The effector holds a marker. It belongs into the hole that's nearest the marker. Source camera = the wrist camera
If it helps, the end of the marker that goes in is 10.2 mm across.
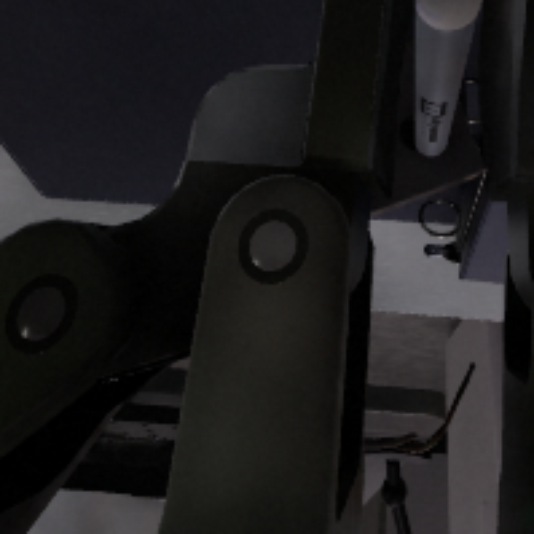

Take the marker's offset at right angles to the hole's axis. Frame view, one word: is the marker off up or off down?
down

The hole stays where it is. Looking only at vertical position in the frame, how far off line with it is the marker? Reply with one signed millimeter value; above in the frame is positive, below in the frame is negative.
-3 mm

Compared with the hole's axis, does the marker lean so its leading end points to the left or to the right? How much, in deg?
5° right

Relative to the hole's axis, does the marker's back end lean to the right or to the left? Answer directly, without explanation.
left

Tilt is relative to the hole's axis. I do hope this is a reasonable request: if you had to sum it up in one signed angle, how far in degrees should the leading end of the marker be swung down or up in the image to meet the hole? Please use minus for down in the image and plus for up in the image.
+2°

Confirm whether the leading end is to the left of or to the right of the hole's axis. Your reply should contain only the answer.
right

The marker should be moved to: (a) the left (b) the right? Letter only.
a

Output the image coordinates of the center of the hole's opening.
(418, 132)

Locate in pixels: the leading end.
(431, 140)

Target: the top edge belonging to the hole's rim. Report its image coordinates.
(418, 113)

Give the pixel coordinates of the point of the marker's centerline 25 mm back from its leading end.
(433, 120)

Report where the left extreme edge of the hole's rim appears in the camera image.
(399, 131)

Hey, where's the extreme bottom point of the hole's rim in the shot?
(418, 151)

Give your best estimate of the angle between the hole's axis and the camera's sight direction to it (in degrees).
13

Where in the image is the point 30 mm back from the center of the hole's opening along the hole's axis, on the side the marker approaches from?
(428, 110)

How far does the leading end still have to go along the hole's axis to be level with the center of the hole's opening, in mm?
Unclear from nearly end-on: roughly 0 to 8 mm. A side view would settle it.

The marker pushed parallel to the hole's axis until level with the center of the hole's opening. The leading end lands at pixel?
(430, 141)

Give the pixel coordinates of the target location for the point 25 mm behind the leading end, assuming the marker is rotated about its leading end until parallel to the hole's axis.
(441, 124)

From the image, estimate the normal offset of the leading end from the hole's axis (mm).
5
